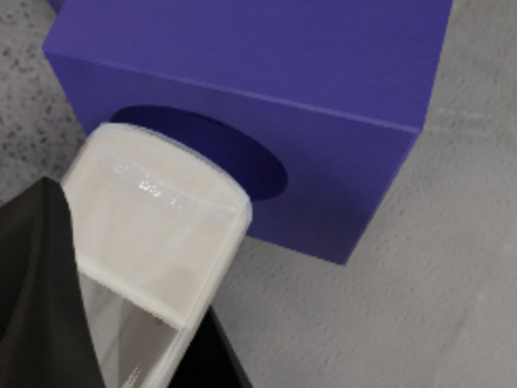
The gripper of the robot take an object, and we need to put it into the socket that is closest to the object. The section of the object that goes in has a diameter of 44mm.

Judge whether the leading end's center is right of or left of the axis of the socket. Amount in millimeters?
Left, 3.3 mm
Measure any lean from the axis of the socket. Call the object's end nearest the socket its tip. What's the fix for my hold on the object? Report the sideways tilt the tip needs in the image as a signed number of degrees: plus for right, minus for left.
-7°
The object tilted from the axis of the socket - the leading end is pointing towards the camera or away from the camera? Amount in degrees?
Towards, 7 degrees
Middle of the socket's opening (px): [193, 157]
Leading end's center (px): [176, 163]
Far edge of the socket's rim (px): [181, 186]
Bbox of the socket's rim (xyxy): [108, 105, 288, 200]
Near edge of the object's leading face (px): [183, 139]
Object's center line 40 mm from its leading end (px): [95, 309]
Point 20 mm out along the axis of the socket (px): [164, 230]
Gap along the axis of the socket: 2.8 mm
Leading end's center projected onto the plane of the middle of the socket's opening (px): [180, 153]
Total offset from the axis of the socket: 3.4 mm
